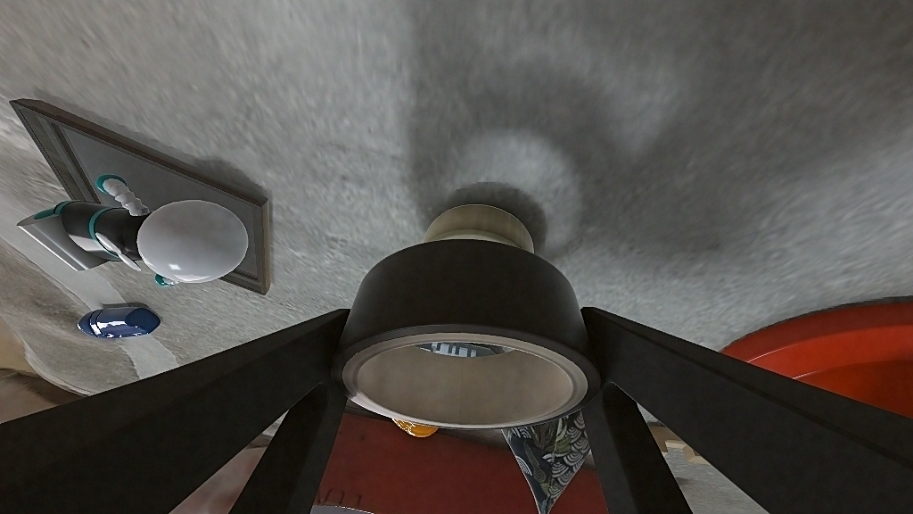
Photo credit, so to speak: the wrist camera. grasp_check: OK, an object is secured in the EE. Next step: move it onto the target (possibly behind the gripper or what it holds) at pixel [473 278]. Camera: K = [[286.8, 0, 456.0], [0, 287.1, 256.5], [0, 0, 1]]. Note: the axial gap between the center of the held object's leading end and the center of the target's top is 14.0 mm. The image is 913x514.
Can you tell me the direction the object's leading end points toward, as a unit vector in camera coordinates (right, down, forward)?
[0.05, -0.71, 0.71]
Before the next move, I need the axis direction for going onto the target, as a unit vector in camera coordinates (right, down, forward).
[0.15, -0.68, 0.72]
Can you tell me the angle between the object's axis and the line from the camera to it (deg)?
57
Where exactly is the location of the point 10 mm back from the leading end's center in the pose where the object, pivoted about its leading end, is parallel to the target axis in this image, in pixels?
[458, 357]
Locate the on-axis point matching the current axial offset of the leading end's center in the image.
[467, 321]
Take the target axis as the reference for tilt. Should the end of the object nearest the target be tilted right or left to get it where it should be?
right
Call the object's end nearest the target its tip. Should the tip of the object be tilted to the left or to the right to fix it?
The tip should be tilted to the right.
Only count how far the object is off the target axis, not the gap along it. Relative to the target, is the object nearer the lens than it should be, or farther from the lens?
Nearer
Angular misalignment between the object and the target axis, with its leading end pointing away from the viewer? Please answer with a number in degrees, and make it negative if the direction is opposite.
-1
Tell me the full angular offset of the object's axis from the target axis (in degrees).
6
